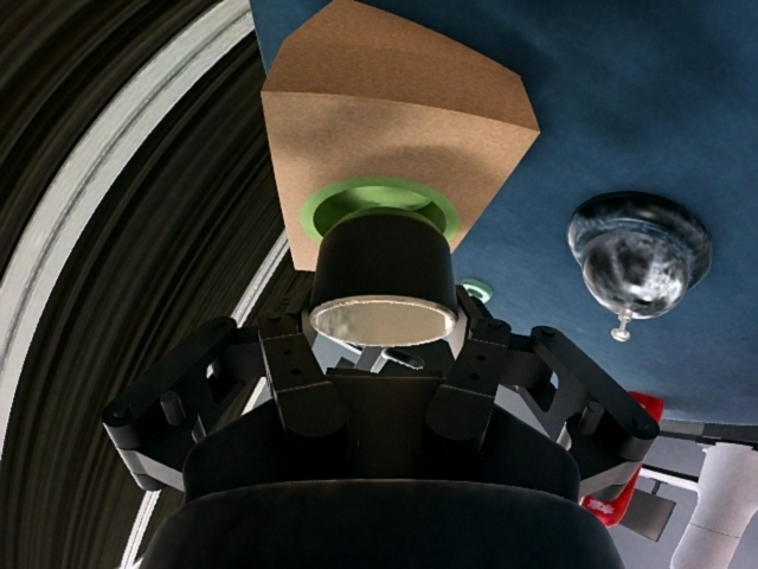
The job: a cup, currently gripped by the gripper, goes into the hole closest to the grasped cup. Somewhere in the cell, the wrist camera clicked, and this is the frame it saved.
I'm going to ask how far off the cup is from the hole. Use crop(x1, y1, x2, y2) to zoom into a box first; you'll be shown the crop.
crop(270, 150, 520, 400)
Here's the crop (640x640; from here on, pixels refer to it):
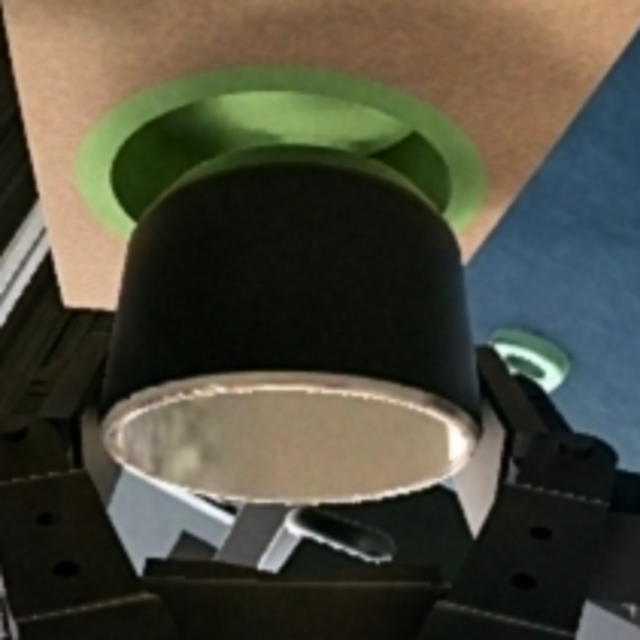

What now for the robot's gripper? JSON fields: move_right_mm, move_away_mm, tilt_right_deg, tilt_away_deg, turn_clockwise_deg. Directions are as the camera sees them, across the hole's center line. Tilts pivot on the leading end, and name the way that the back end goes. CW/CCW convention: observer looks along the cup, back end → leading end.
{"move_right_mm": -2.7, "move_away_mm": 0.6, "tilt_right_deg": -1, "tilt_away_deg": 5, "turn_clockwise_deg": 0}
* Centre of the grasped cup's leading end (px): (294, 226)
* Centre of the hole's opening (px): (280, 194)
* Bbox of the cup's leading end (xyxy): [155, 139, 433, 292]
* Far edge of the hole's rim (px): (279, 267)
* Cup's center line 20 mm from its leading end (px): (292, 329)
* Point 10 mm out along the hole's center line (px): (278, 244)
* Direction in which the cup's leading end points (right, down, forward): [0.03, -0.90, 0.43]
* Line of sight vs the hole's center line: 60°
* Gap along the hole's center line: 6.6 mm
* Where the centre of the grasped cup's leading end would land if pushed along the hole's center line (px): (295, 193)
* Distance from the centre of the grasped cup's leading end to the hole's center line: 2.8 mm
